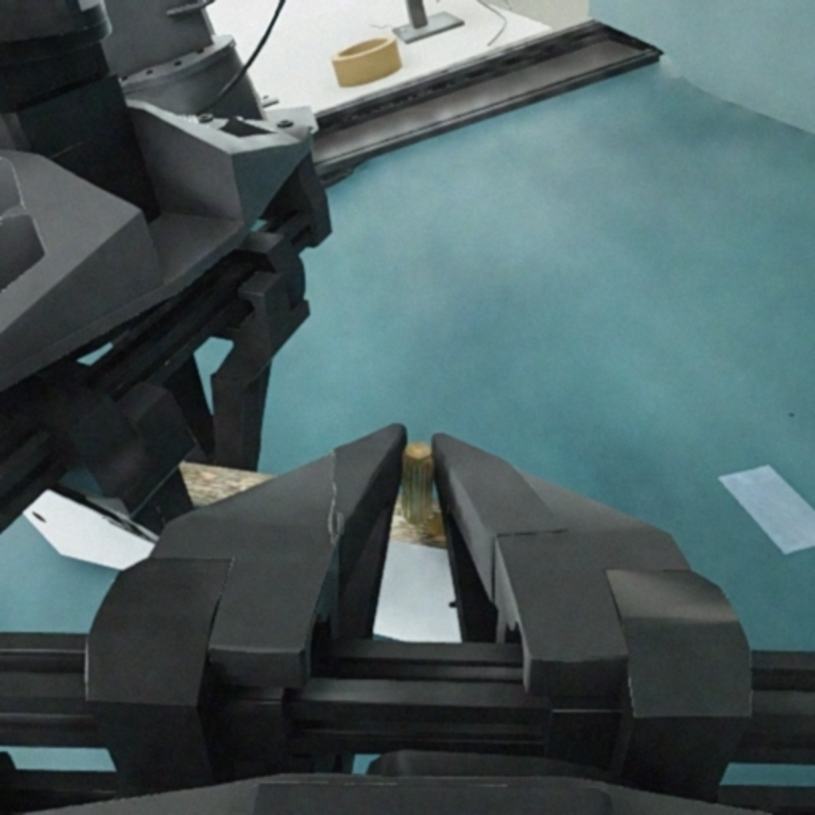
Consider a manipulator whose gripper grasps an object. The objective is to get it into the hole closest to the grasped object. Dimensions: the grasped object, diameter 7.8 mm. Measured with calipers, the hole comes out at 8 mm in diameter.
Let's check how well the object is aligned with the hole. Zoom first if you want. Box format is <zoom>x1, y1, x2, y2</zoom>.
<zoom>320, 410, 480, 570</zoom>
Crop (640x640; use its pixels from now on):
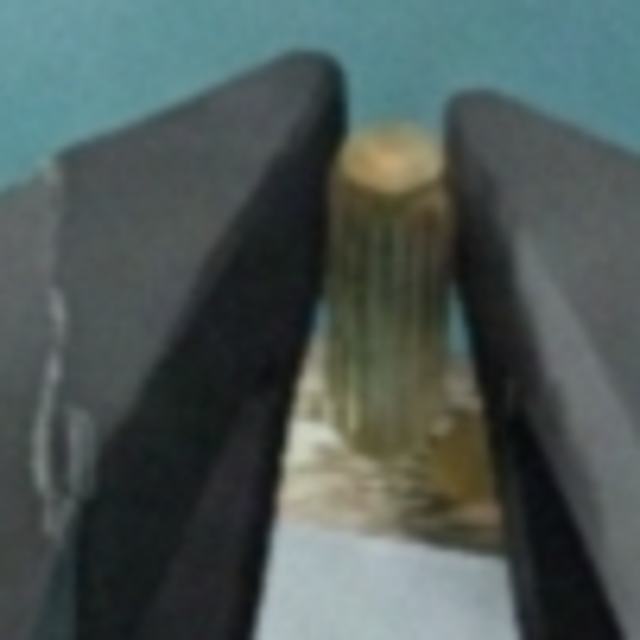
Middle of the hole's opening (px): (489, 455)
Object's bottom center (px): (383, 429)
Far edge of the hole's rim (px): (472, 411)
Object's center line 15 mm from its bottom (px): (389, 268)
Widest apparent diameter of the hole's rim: 126 px
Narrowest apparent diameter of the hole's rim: 94 px
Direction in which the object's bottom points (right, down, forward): [-0.02, 0.76, 0.65]
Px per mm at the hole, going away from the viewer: 11.7
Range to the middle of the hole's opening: 17.5 cm
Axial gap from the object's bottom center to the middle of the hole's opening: 1.5 mm
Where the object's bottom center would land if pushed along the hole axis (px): (389, 444)
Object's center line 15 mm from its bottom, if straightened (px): (323, 269)
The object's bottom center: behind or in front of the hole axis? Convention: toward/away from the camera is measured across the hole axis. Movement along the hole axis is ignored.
Behind
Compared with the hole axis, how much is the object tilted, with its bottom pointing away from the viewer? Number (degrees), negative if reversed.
6
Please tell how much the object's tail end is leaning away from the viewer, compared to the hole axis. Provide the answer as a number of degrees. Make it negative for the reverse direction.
-6
